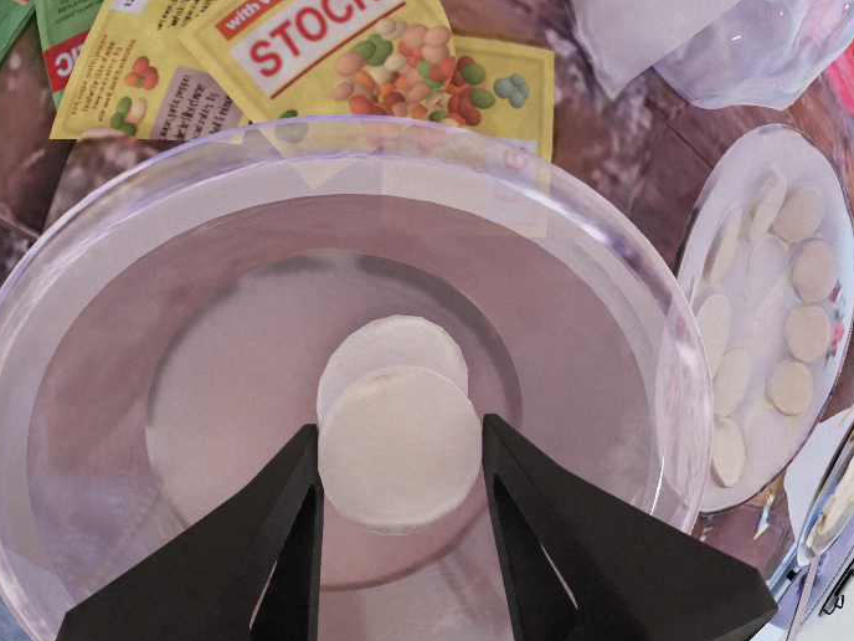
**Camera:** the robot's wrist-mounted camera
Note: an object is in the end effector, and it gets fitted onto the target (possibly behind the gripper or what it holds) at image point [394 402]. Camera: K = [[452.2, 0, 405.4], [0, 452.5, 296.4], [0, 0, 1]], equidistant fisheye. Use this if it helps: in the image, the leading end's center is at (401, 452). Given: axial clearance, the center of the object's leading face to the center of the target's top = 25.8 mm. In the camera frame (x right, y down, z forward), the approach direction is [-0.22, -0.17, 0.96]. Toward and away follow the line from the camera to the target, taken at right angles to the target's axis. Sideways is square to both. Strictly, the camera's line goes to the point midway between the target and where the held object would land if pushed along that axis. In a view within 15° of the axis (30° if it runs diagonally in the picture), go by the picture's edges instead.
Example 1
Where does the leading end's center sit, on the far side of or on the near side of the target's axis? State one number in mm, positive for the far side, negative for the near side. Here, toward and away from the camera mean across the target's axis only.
1.4

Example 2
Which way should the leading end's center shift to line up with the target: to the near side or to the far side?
Near side

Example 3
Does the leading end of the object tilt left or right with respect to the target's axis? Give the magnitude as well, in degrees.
0°

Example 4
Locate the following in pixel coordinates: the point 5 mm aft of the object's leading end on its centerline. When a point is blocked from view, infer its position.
(405, 461)

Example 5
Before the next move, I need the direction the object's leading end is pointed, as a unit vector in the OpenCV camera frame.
[-0.22, -0.15, 0.96]

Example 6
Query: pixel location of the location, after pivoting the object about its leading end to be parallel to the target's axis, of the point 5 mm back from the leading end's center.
(405, 462)

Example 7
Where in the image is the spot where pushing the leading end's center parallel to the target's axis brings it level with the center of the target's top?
(383, 412)
